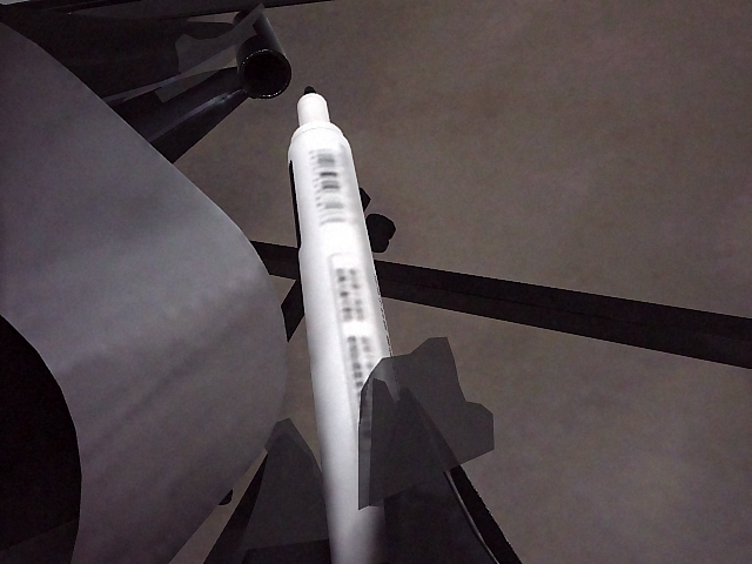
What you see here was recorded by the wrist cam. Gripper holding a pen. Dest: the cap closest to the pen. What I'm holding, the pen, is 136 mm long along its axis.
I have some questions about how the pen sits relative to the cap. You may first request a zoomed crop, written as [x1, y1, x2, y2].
[220, 0, 410, 190]
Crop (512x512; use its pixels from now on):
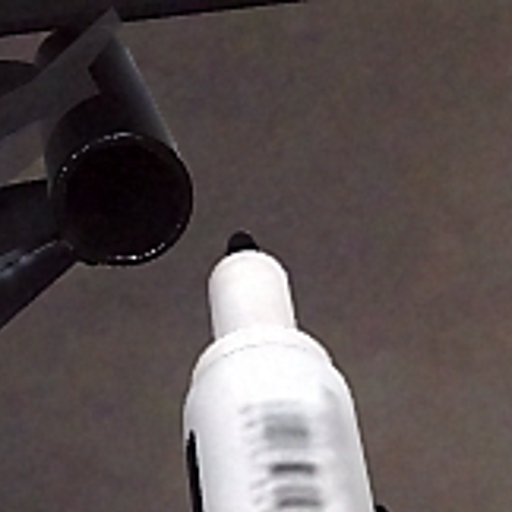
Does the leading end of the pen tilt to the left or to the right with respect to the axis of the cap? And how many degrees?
right, 7.7°
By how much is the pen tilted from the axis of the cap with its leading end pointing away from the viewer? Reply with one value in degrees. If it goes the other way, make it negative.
-8.2
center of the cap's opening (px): [123, 202]
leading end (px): [240, 236]
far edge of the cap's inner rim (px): [143, 253]
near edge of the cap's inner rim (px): [102, 149]
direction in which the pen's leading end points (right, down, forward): [-0.14, -0.73, 0.67]
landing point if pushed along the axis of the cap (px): [215, 176]
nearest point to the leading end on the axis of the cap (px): [143, 263]
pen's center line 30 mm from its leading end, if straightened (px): [301, 381]
